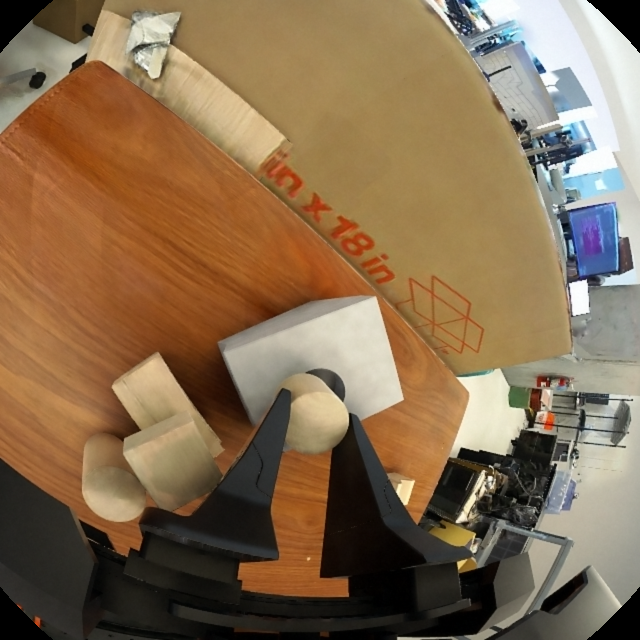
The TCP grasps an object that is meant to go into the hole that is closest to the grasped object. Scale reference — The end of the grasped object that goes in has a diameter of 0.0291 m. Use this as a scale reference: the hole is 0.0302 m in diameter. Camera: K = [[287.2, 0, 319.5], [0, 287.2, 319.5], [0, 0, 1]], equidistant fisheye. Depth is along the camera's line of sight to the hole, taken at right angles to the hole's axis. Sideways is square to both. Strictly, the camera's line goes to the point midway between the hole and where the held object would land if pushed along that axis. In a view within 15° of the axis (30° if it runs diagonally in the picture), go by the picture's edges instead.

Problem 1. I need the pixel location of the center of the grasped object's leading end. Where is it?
(301,400)

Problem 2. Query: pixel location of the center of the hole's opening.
(318,395)

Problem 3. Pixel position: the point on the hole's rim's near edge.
(305,372)

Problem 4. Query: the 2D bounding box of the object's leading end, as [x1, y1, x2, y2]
[273, 373, 329, 425]

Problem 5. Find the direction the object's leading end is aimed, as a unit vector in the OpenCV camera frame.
[-0.26, -0.07, 0.96]

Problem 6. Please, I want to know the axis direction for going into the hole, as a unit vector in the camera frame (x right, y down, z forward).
[-0.24, -0.10, 0.97]

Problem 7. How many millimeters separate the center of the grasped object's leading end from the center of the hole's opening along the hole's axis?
8.1 mm

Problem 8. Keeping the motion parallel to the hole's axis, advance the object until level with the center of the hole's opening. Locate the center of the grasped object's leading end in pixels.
(299,395)

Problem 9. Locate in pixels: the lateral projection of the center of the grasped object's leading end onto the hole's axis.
(322,400)

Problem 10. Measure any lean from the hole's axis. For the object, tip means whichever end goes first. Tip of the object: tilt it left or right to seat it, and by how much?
Right by 2°

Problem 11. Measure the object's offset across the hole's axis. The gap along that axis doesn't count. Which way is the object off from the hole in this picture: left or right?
left

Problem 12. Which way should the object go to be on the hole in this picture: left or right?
right

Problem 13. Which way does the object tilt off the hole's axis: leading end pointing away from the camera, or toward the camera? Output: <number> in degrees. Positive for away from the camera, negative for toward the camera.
+1

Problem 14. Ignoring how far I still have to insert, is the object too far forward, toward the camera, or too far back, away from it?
It's too far forward.

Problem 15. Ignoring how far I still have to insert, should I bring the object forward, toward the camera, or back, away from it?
I should bring it back.

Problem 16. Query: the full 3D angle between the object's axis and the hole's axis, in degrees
2
